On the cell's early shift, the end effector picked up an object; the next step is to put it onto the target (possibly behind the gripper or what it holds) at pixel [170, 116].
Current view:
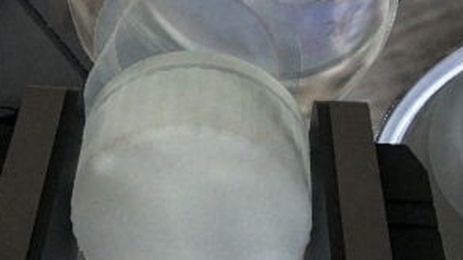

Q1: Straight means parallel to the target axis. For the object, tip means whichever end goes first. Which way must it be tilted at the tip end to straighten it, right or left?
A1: right
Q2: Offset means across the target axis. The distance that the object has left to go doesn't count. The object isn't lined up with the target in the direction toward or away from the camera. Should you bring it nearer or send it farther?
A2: Nearer
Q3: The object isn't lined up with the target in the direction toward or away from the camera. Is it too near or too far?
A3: Too far
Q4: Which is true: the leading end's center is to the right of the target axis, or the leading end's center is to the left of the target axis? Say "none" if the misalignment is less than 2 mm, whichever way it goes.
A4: right
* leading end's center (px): (196, 147)
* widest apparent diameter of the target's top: 183 px
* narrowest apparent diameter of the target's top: 147 px
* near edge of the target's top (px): (198, 43)
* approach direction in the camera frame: [0.17, -0.51, 0.84]
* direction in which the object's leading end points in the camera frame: [0.02, -0.54, 0.84]
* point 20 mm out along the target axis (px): (133, 206)
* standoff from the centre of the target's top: 3.5 mm
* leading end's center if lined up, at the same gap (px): (165, 131)
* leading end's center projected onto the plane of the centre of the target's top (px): (201, 133)
